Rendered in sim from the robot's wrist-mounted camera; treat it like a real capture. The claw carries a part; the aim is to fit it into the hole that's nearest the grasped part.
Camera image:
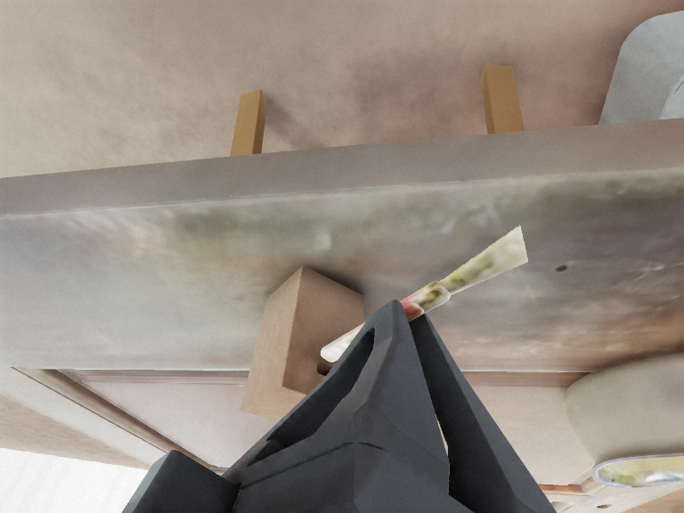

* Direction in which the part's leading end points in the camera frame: [-0.58, 0.49, 0.66]
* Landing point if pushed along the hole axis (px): (316, 361)

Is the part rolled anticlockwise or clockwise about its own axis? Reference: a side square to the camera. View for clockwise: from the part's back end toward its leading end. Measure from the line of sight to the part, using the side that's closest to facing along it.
Anticlockwise

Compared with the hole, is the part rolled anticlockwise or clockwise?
Clockwise

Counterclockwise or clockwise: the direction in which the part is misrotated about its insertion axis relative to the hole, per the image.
clockwise
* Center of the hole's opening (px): (325, 370)

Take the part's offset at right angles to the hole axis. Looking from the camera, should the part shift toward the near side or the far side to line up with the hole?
Far side
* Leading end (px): (325, 356)
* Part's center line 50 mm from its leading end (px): (395, 316)

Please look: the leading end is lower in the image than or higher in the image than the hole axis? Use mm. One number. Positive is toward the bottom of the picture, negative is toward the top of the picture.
-5.8

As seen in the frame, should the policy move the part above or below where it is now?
Below
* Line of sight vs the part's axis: 38°

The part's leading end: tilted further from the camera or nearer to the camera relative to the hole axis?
Further

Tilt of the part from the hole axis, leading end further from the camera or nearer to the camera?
Further

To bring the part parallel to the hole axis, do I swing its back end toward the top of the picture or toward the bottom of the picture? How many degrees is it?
Up, 1°

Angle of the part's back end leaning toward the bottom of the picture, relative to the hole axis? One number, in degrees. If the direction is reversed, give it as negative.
1
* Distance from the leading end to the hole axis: 6.4 mm
